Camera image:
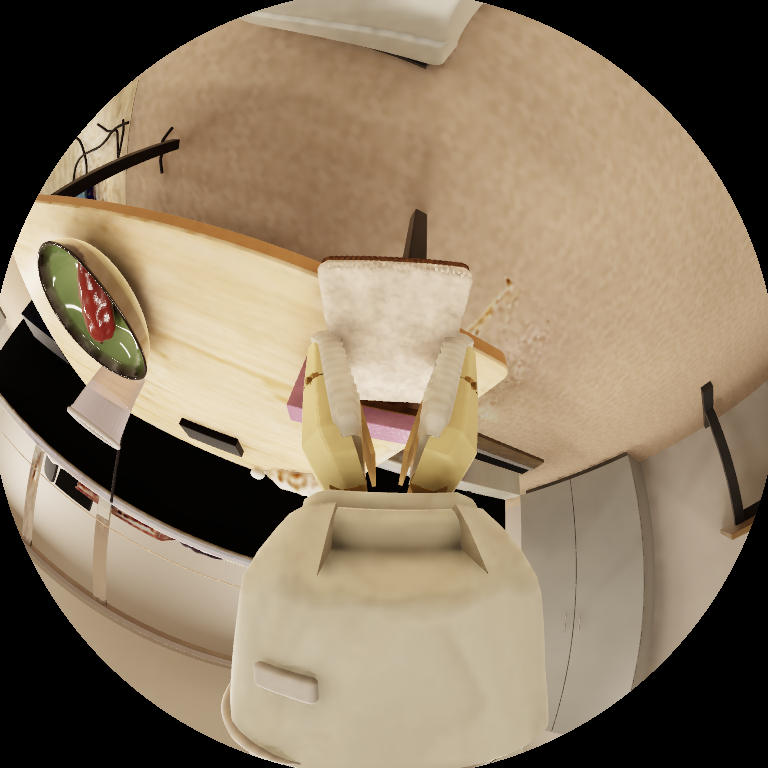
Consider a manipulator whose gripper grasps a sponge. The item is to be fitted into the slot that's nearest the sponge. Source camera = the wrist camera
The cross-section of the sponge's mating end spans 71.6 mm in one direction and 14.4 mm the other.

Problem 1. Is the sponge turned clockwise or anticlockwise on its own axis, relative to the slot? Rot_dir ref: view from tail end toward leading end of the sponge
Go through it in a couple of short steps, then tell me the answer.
Across its leading end, its midline runs from [342, 393] to [435, 397]
Matched to the slot, that would run from [343, 389] to [435, 401]
So it's rolled about 6° anticlockwise
So: anticlockwise

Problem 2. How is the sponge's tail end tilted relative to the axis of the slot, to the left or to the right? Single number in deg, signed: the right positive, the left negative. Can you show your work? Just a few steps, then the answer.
Leading end at [389, 395]
50 mm back along its center line: [391, 346]
If it were straight, that would be at [402, 348]
The difference has a component of 11.0 px to the left
At about 1.71 px/mm, that's 11.0 / 1.71 = 6.4 mm
Its tail end leans asin(6.4 / 50) = 7° that way, so its leading end points to the right
So: -7

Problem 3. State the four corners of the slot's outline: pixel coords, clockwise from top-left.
[342, 382], [434, 401], [434, 419], [337, 400]

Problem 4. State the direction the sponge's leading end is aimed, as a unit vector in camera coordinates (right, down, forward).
[-0.01, 0.60, 0.80]

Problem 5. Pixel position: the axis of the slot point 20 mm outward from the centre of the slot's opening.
[391, 385]

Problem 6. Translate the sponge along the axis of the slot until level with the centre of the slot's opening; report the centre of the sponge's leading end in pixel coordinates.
[387, 401]
